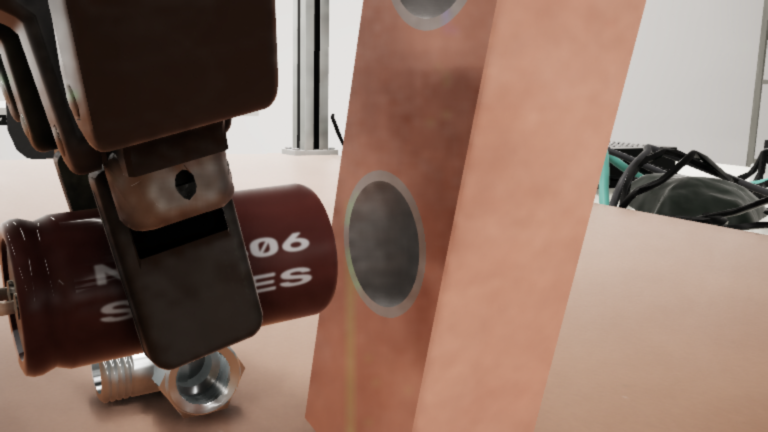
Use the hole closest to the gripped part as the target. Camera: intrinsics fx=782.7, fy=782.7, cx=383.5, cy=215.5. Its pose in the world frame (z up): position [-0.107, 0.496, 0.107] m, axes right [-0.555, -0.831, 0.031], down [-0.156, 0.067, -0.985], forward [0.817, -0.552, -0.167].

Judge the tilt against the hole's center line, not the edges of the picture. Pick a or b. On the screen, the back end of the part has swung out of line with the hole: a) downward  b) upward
a

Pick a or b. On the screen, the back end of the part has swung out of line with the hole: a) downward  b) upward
a

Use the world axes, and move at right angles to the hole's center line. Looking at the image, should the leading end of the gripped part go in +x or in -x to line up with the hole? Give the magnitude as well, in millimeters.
2.7 mm +x

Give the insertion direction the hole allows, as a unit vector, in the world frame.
[0.00, -1.00, 0.00]

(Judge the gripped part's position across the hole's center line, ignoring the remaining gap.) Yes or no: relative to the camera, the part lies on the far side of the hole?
No

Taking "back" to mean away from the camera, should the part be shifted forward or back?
back

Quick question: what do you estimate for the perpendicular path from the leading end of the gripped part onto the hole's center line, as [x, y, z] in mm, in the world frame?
[2.7, 0.0, -1.5]

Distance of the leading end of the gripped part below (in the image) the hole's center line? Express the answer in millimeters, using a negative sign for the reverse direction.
-0.8

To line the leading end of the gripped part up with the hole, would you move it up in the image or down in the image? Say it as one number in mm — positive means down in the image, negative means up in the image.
0.8

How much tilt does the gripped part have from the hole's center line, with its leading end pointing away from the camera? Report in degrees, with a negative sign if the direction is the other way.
-3

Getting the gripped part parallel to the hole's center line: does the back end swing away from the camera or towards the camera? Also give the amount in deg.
3 deg towards

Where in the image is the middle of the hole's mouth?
x=381, y=244

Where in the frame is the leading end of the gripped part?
x=309, y=247

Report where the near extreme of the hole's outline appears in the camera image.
x=418, y=240

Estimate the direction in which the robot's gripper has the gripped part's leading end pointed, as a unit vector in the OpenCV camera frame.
[0.85, -0.14, 0.51]

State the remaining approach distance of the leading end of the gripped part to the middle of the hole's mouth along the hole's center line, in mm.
20.9 mm

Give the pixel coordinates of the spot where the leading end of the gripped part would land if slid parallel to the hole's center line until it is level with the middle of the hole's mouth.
x=388, y=239
